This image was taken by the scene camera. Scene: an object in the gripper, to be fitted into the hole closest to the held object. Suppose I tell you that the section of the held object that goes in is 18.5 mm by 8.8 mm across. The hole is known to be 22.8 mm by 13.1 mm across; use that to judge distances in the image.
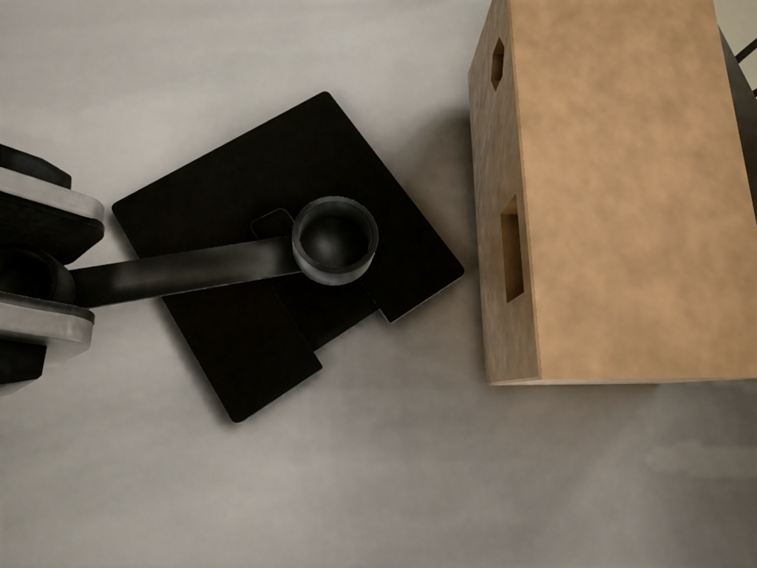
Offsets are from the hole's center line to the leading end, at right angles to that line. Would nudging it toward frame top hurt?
Yes
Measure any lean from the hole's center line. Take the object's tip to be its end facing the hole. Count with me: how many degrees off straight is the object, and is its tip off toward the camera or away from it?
12 degrees, away from the camera.
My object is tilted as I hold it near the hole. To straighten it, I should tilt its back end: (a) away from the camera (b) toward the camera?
a
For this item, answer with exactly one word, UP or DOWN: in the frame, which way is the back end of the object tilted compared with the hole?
DOWN
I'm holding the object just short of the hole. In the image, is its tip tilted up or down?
Up
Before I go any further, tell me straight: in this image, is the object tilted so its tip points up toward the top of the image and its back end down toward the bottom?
Yes
